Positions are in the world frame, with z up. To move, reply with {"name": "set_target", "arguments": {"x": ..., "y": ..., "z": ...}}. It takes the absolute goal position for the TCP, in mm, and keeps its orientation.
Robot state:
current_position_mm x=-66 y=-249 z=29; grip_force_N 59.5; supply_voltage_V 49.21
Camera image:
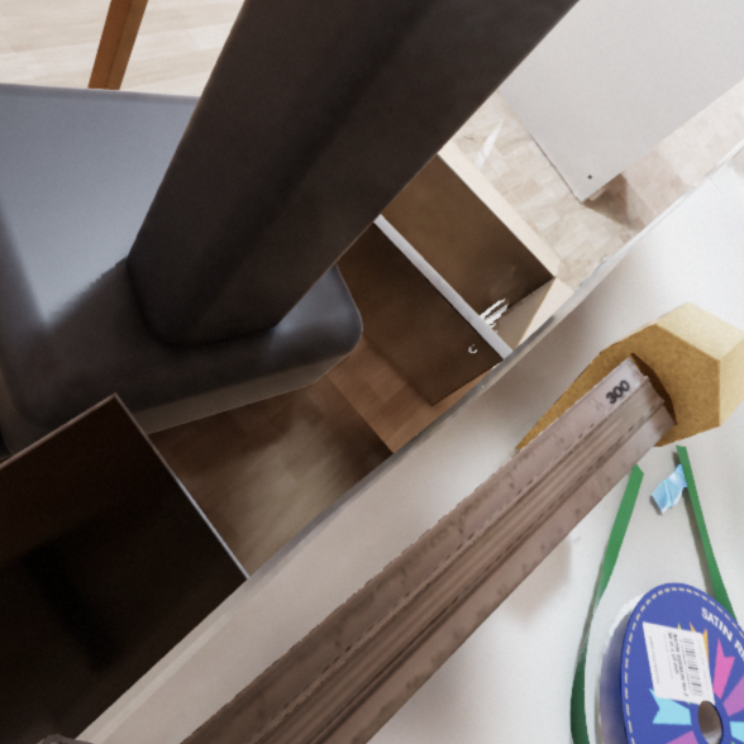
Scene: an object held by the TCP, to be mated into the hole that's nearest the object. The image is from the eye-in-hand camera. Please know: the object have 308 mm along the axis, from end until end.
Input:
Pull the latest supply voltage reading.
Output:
49.21 V
